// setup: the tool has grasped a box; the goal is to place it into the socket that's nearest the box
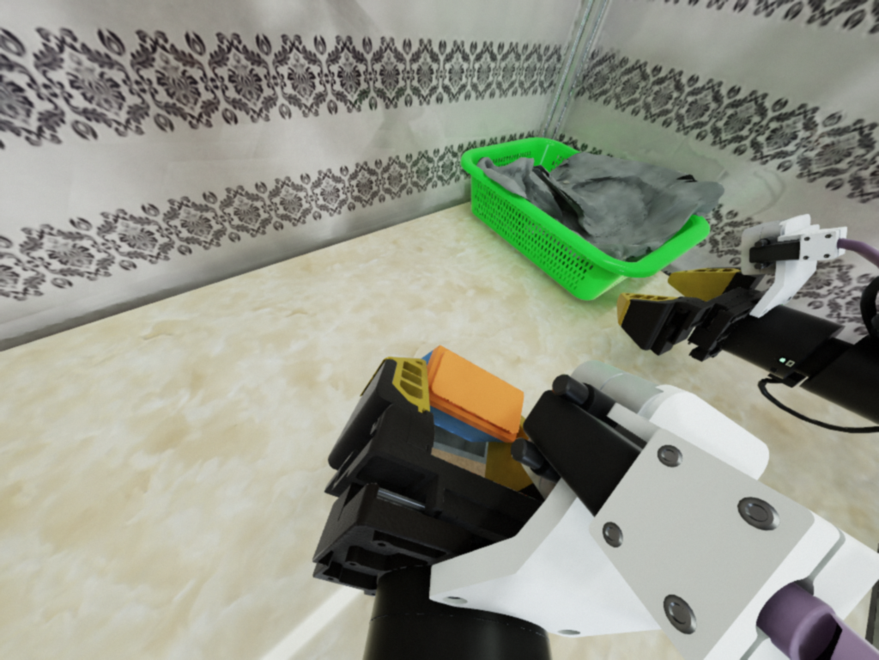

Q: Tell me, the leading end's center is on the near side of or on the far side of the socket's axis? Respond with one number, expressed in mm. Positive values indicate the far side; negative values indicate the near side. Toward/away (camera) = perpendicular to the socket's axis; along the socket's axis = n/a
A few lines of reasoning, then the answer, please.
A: Leading end at [441, 403], socket at [450, 418]
Gap along the axis ≈ 1.4 mm
Pushed straight in, it lands at [440, 403]
Its miss has a component of 6.6 px to the near side
Scale that way ≈ 1.2 px/mm
Offset = 6.6 / 1.2 = 5.5 mm
Answer: -5.5
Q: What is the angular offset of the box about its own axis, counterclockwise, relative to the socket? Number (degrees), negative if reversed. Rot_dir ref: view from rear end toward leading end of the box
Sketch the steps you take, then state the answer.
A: Across its leading end, its midline runs from [434, 424] to [448, 383]
Matched to the socket, that would run from [436, 425] to [446, 382]
So it's rolled about 6° clockwise
Answer: -6
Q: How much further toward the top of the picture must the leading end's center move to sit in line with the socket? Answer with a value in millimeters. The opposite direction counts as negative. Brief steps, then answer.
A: Leading end at [441, 403], socket at [450, 418]
Gap along the axis ≈ 1.4 mm
Pushed straight in, it lands at [440, 403]
Its miss has a component of 16.9 px toward the top of the picture
Scale that way ≈ 1.42 px/mm
Offset = 16.9 / 1.42 = 11.9 mm
Answer: -11.9
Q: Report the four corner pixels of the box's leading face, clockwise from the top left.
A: [412, 364], [481, 401], [471, 442], [394, 405]
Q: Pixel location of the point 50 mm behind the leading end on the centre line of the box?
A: [479, 392]
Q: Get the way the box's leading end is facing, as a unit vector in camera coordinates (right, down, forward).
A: [-0.43, 0.36, 0.83]
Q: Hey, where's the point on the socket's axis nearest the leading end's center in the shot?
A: [450, 418]
